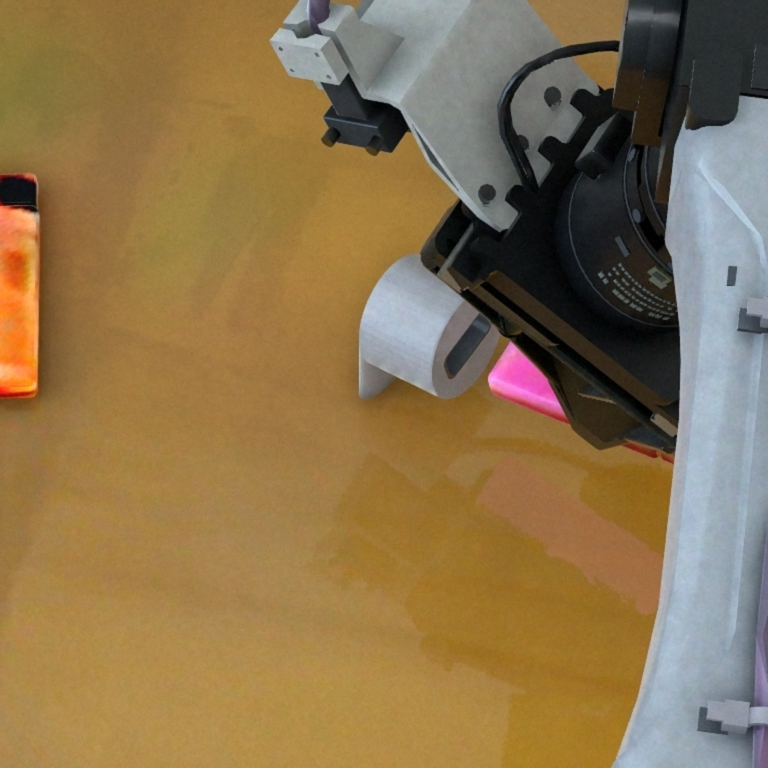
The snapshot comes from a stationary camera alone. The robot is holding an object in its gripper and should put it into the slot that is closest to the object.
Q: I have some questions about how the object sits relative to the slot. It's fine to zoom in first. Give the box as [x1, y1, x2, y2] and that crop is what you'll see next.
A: [410, 270, 600, 460]
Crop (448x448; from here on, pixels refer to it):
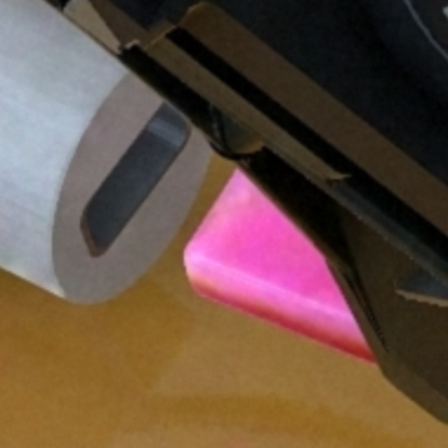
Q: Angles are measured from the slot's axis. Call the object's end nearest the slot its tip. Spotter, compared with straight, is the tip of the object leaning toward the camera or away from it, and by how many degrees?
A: Toward the camera, 4°
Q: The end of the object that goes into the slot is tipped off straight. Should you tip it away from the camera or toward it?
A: away
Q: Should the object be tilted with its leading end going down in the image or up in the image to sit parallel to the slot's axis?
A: up
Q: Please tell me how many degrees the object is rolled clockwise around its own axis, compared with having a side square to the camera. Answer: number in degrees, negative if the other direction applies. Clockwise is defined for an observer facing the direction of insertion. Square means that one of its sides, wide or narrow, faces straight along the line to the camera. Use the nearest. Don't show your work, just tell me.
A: 27
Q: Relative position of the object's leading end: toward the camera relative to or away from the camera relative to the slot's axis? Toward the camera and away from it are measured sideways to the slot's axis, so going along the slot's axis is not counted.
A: toward
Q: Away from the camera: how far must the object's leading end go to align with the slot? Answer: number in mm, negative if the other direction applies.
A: 3.1
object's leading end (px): (218, 214)
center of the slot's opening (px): (136, 174)
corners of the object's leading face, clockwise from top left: (251, 135), (261, 175), (185, 292), (174, 253)
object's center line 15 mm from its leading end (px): (308, 249)
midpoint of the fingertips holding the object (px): (416, 296)
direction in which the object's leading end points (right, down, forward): [-0.84, -0.34, 0.42]
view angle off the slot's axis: 63°
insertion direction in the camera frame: [-0.79, -0.39, 0.48]
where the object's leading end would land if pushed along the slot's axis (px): (127, 170)
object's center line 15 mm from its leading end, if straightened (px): (303, 254)
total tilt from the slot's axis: 5°
